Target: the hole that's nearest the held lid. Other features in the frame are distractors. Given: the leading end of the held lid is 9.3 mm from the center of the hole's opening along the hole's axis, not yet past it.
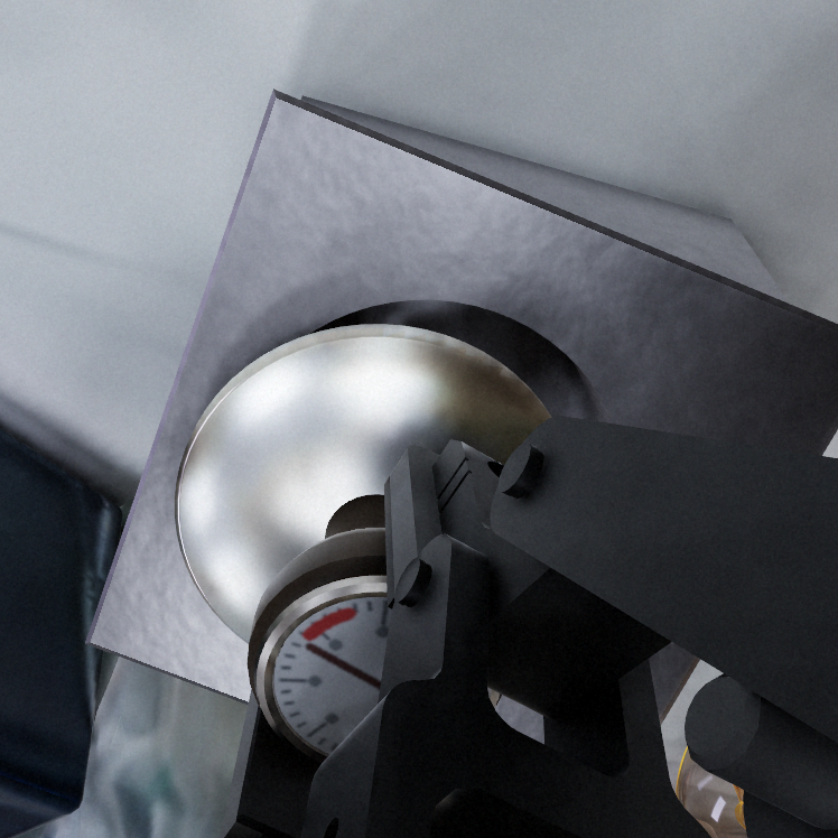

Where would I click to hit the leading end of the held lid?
(375,515)
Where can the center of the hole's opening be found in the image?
(421,499)
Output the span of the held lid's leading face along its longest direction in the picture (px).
398 px
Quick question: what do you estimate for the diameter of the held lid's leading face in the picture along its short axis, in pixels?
350 px
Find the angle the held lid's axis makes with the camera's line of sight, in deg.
28°
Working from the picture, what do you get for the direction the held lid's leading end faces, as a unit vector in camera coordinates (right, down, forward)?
[0.02, -0.40, 0.91]
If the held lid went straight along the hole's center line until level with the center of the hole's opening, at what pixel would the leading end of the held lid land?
(377,497)
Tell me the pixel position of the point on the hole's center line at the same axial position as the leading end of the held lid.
(422,517)
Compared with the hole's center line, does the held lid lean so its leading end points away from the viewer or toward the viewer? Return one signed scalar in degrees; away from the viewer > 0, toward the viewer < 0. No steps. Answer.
-6
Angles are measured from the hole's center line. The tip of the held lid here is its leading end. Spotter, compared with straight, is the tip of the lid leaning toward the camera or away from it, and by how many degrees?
Toward the camera, 6°
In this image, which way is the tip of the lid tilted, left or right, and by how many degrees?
Left, 3 degrees
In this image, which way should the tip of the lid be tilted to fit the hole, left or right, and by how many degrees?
Right, 3 degrees
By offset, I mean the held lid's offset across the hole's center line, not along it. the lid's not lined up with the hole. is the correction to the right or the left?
to the right
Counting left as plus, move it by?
-9 mm
